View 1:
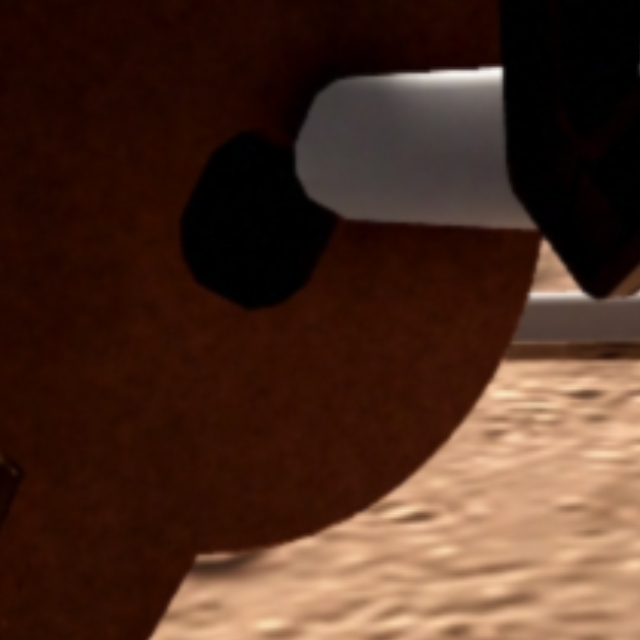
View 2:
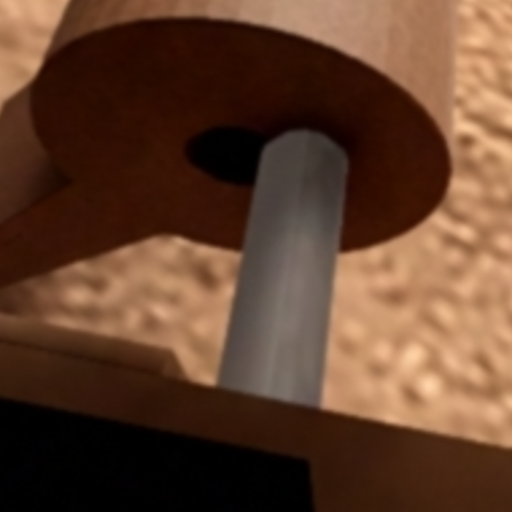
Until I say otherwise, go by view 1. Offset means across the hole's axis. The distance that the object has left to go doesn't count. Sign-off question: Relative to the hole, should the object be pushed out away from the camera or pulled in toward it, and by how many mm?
In toward the camera, 7 mm
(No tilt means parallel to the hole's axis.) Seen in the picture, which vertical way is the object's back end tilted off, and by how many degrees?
Up, 7°
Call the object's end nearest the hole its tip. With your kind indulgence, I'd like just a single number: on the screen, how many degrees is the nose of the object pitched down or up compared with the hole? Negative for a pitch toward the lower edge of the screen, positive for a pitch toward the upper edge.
-7°
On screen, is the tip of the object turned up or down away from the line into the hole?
down
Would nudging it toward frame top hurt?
Yes
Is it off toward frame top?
Yes
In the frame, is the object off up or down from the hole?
up
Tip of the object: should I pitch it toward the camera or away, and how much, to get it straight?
Toward, 3°
